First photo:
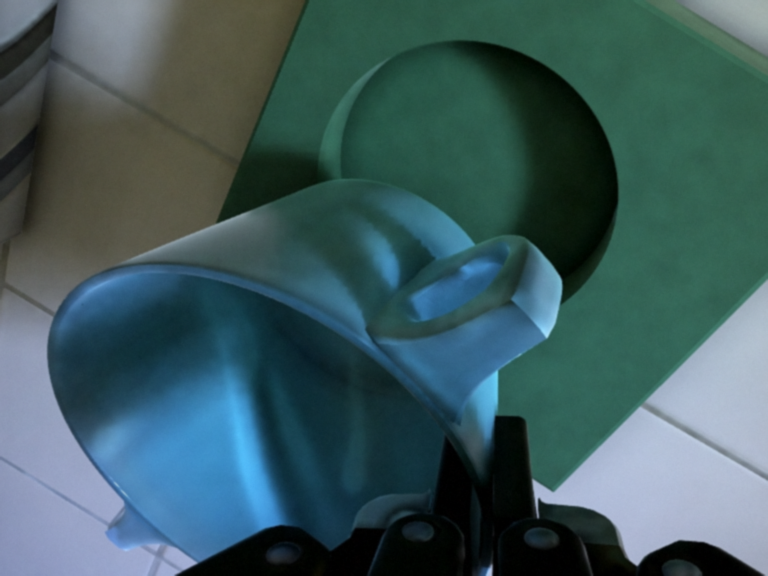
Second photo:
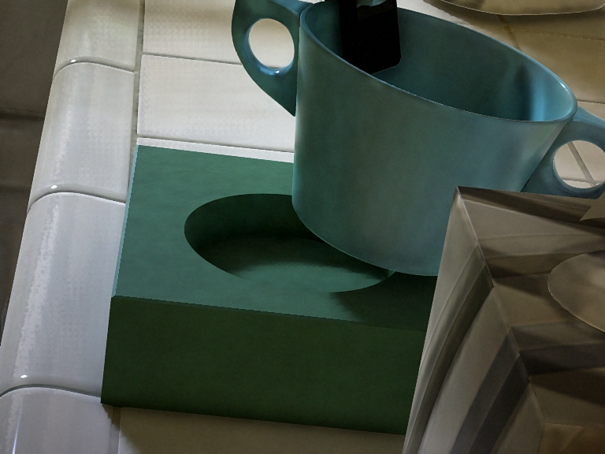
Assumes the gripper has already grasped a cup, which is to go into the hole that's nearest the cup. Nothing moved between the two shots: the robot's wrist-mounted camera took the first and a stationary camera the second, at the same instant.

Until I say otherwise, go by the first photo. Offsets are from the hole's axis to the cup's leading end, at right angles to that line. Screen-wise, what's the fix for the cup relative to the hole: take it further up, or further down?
Take it further up on the screen.
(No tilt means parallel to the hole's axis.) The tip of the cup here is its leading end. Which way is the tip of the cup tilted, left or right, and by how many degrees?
Right, 3.6 degrees
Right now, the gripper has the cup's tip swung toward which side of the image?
Right
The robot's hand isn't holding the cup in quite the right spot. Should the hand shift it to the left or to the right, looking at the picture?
It should shift it to the right.
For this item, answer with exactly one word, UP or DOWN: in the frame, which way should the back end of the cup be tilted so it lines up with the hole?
UP
